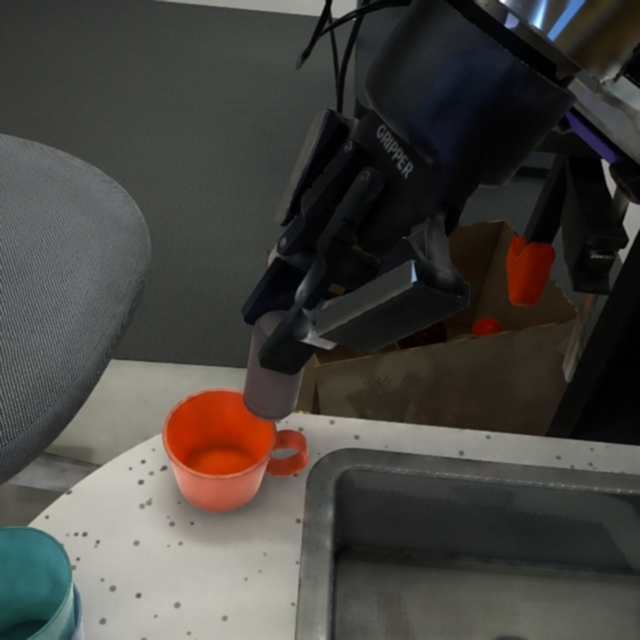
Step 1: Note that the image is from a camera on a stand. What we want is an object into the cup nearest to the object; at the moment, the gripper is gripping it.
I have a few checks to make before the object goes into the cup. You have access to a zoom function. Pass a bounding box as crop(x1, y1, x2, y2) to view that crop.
crop(90, 240, 410, 560)
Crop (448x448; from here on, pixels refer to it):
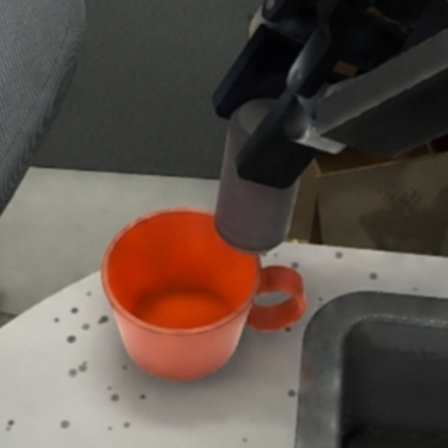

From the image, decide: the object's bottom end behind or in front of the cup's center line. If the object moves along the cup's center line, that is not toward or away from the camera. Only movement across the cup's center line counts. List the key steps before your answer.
Leading end at (250, 231), cup at (182, 267)
Gap along the axis ≈ 7.9 mm
Pushed straight in, it lands at (249, 244)
Its miss has a component of 24.6 px away from the viewer
Scale that way ≈ 2.14 px/mm
Offset = 24.6 / 2.14 = 11.5 mm
=> behind

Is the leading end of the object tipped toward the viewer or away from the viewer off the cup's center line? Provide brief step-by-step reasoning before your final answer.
Leading end at (250, 231)
20 mm back along its center line: (257, 191)
If it were straight, that would be at (252, 195)
The difference has a component of 3.7 px away from the viewer
At about 2.09 px/mm, that's 3.7 / 2.09 = 1.8 mm
Its top leans asin(1.8 / 20) = 5° that way, so its leading end points toward the viewer
=> toward

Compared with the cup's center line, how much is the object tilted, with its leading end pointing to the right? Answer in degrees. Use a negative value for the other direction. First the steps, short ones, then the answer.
Leading end at (250, 231)
20 mm back along its center line: (257, 191)
If it were straight, that would be at (252, 195)
The difference has a component of 4.8 px to the right
At about 2.8 px/mm, that's 4.8 / 2.8 = 1.7 mm
Its top leans asin(1.7 / 20) = 5° that way, so its leading end points to the left
=> -5

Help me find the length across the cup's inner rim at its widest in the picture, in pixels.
148 px

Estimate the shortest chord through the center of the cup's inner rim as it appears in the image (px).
117 px

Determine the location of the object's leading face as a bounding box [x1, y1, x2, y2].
[216, 207, 283, 255]

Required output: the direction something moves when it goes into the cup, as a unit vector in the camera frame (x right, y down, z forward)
[-0.09, 0.72, 0.69]

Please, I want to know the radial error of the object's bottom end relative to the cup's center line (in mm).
26.9 mm
